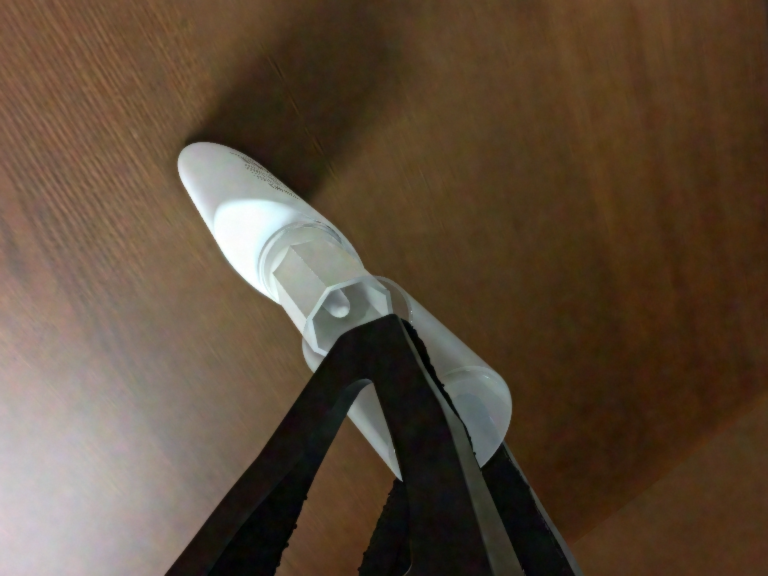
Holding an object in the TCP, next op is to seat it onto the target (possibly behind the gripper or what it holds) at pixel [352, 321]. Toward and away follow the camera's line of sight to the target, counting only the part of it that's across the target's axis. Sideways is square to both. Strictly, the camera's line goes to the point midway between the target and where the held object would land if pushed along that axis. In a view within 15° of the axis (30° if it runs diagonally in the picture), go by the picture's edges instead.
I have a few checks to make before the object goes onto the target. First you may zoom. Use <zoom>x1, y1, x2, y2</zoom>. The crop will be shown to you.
<zoom>240, 200, 430, 390</zoom>
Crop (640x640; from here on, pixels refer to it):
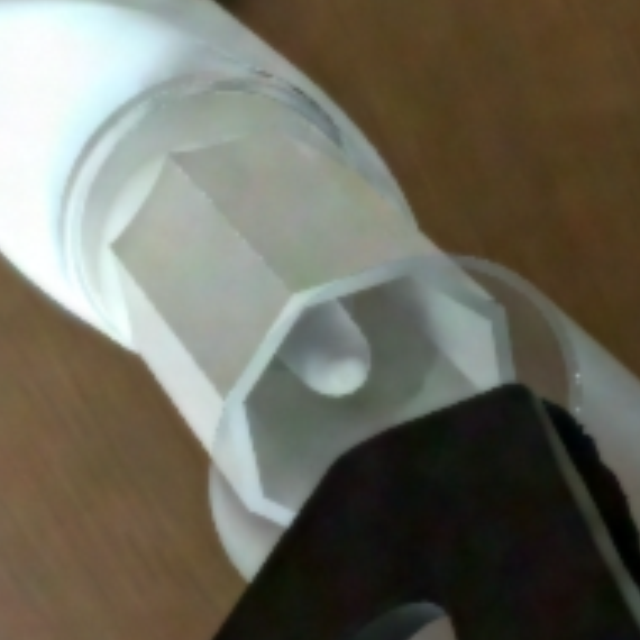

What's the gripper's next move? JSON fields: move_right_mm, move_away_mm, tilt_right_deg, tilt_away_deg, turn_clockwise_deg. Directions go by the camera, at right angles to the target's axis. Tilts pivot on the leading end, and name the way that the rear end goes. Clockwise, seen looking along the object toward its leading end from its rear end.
{"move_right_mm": 0.3, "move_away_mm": 1.5, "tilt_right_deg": -1, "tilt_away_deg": -4, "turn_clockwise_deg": 0}
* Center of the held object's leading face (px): x=400, y=441
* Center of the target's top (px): x=377, y=408
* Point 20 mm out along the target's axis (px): x=475, y=520
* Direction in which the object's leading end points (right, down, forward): [-0.46, -0.40, 0.80]
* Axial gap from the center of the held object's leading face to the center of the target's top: 8.0 mm
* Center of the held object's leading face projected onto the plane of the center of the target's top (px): x=363, y=399
